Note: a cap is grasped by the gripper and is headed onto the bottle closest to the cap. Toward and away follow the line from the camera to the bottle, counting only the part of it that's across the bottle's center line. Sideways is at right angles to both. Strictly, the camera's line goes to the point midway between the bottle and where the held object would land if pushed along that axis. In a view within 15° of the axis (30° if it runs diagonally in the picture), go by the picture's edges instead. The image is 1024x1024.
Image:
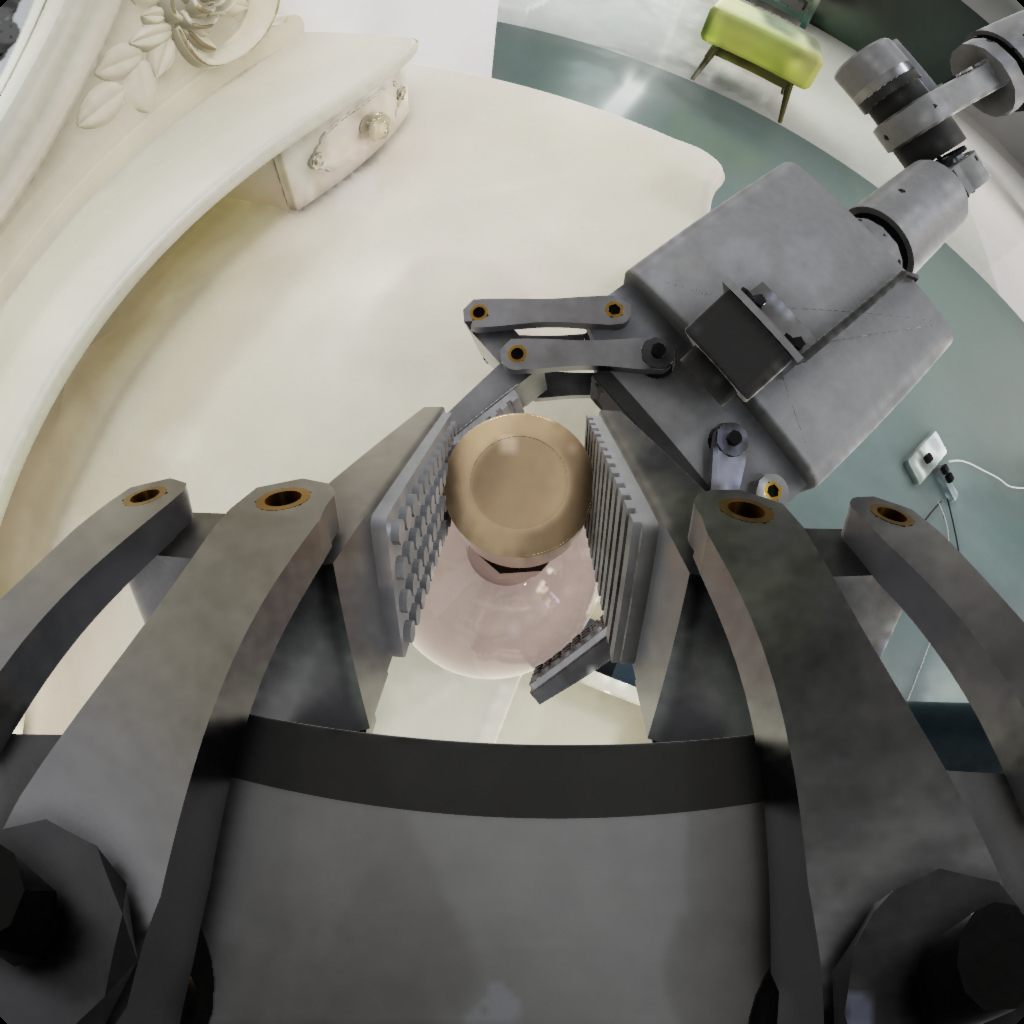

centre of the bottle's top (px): x=517, y=523
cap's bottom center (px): x=519, y=501
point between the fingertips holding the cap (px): x=520, y=463
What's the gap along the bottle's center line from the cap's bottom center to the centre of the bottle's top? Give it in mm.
Unclear from nearly end-on: probably 0 to 9 mm. A side view would settle it.
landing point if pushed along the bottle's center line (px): x=517, y=507
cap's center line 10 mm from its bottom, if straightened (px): x=525, y=487
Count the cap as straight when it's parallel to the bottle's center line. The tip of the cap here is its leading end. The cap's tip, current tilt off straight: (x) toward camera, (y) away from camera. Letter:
y
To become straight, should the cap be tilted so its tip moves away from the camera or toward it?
It should be tilted so its tip moves toward the camera.
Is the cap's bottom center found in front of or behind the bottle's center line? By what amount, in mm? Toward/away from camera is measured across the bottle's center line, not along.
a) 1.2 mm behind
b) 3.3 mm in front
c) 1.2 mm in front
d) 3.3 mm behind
d
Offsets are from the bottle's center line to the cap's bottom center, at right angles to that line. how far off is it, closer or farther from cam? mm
farther, 3.3 mm
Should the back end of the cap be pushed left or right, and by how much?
Right, 6.4°
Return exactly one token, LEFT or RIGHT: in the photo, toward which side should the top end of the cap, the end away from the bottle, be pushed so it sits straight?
RIGHT
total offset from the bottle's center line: 3.6 mm
